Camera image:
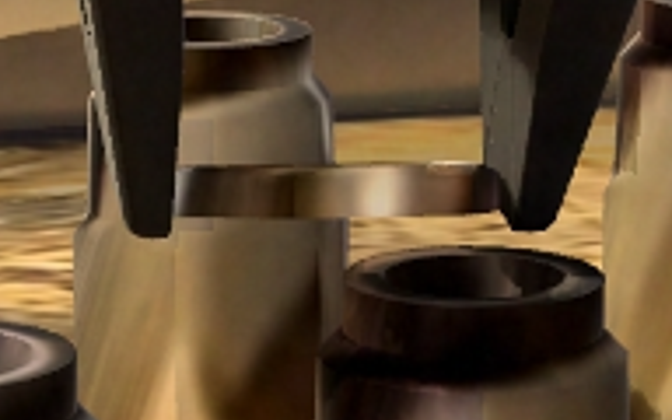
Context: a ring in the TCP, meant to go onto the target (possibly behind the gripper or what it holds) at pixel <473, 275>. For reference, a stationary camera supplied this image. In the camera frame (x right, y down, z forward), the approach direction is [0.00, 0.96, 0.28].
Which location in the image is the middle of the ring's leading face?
(333, 214)

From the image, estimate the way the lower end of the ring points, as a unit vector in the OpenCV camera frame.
[0.01, 1.00, 0.08]

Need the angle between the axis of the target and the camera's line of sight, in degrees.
76°

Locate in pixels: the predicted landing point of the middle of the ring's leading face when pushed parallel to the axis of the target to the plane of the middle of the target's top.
(333, 263)

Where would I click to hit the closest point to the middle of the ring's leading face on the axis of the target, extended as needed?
(473, 225)

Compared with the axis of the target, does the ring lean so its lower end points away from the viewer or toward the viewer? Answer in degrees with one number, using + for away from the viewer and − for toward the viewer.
-12

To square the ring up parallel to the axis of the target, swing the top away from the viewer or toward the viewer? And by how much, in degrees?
toward, 12°

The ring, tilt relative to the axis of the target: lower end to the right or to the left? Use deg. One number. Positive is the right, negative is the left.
+1

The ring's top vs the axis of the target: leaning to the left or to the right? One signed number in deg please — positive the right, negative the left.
-1
